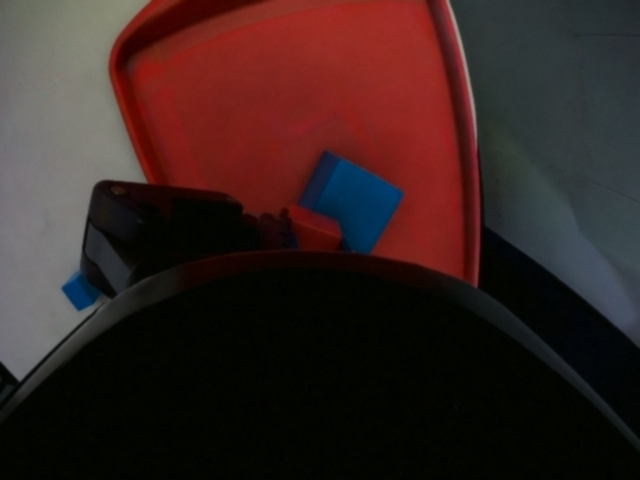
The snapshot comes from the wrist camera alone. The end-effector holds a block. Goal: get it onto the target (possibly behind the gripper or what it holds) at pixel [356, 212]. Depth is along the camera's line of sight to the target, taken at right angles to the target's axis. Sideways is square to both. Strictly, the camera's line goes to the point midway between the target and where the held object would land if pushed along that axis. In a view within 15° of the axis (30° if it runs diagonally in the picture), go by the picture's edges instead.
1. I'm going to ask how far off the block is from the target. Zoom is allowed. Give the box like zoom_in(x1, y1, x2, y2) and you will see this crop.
zoom_in(210, 100, 490, 380)
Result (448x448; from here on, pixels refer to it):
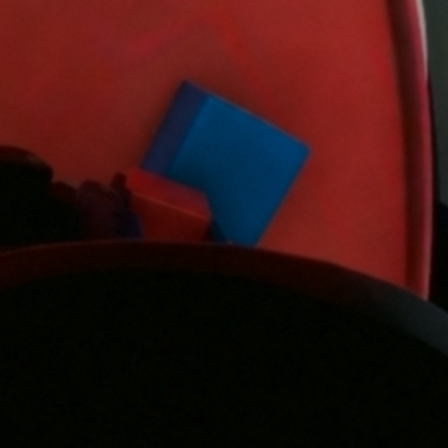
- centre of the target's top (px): x=233, y=179
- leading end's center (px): x=155, y=214
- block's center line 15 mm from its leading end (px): x=154, y=227
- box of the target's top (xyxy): [149, 94, 313, 251]
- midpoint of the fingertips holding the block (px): x=154, y=222
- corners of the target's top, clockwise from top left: x=209, y=94, x=313, y=149, x=253, y=251, x=149, y=211
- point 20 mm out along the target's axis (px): x=250, y=198
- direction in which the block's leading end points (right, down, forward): [-0.01, -0.33, 0.94]
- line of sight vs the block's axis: 18°
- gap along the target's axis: 5 mm
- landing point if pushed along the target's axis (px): x=154, y=209

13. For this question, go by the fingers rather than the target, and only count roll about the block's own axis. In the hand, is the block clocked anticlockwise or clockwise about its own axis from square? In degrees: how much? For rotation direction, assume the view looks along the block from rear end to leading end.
anticlockwise, 8°

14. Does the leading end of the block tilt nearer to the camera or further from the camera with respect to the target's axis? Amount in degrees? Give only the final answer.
further, 10°

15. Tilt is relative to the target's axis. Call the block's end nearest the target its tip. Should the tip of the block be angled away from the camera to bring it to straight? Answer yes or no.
no

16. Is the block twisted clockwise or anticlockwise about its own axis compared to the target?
anticlockwise

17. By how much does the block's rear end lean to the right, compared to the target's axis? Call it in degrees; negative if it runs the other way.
-5

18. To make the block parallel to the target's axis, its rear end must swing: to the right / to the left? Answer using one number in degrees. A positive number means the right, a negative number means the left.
+5
